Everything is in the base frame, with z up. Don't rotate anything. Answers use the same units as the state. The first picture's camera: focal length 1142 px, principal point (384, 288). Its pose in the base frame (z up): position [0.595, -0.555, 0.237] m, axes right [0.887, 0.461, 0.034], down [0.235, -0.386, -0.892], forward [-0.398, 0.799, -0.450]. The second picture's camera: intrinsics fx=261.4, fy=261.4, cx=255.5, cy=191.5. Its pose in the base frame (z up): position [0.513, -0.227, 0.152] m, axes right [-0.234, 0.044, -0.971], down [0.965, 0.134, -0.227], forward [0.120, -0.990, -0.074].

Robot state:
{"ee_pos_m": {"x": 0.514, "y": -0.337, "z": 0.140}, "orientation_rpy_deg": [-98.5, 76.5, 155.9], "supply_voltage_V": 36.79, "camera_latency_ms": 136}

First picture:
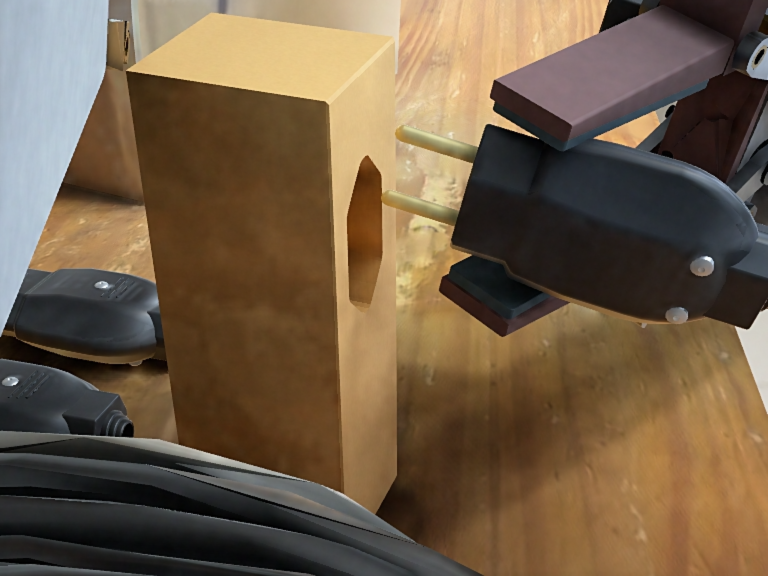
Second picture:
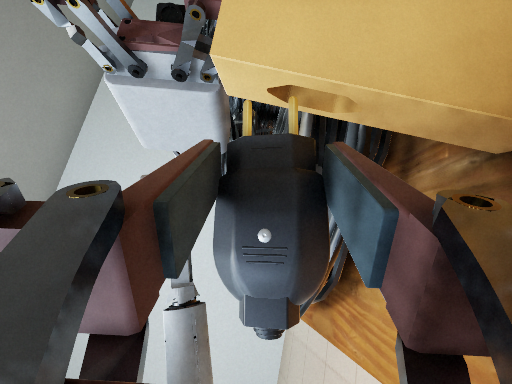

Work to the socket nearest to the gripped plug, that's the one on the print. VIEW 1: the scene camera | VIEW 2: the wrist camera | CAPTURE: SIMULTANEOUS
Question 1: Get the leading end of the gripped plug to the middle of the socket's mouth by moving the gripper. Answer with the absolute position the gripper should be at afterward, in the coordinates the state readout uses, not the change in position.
{"x": 0.510, "y": -0.339, "z": 0.122}
